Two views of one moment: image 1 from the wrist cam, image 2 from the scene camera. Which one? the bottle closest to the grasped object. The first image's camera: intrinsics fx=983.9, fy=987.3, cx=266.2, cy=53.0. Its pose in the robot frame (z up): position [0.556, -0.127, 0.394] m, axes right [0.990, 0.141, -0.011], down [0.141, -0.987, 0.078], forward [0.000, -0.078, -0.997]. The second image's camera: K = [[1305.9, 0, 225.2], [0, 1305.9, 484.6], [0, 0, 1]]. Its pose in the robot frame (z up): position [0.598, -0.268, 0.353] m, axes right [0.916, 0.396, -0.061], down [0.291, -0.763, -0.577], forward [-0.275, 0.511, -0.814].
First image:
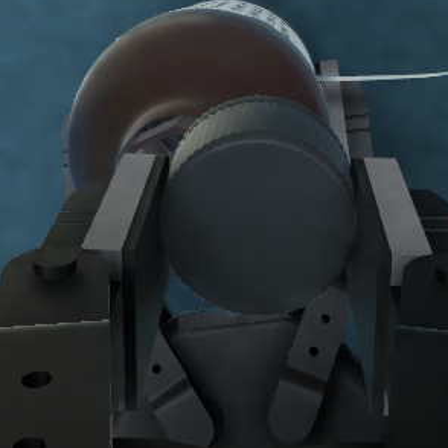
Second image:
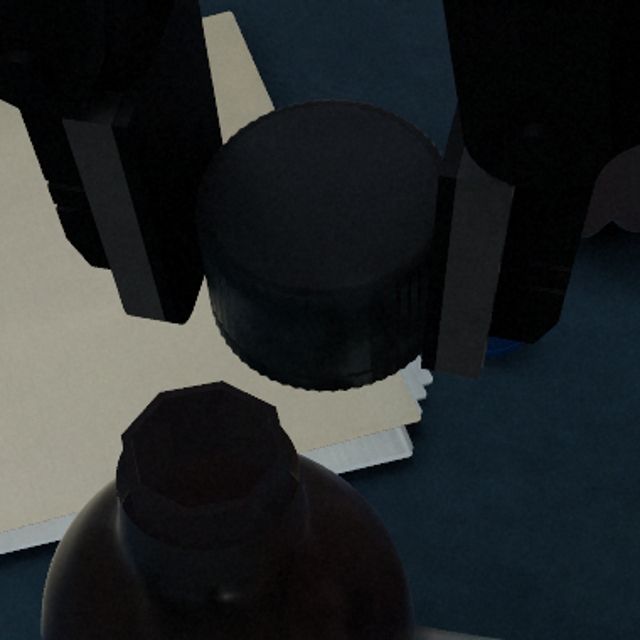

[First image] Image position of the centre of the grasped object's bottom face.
[260, 181]
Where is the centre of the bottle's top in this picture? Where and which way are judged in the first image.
[178, 188]
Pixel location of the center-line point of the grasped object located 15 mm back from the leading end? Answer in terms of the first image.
[258, 218]
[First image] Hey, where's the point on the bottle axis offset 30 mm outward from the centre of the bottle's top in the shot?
[160, 227]
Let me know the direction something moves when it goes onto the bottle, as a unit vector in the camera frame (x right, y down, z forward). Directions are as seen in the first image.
[0.01, -0.08, 1.00]
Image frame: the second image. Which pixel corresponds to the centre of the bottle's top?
[205, 446]
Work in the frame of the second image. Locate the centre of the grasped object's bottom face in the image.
[329, 289]
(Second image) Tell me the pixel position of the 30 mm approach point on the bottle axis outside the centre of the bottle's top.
[187, 299]
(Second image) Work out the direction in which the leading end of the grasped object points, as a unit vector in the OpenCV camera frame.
[0.11, 0.44, 0.89]
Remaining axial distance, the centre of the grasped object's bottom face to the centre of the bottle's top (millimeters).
28 mm
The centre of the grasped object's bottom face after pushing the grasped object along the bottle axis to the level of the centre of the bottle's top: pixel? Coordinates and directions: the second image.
[328, 426]
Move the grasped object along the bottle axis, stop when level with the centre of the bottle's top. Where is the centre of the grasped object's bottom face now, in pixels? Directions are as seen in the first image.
[263, 151]
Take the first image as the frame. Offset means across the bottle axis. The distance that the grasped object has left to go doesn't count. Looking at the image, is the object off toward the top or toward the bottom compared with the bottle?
It's off toward the top of the image.
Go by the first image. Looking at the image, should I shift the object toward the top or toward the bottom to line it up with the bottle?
Shift it toward the bottom of the image.
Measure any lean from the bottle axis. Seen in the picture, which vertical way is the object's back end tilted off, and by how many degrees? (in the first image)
Down, 9.3°
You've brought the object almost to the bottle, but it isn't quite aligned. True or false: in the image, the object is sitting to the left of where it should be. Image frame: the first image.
False
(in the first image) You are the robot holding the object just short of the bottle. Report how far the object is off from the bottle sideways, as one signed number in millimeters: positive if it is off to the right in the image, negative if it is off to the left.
+16 mm
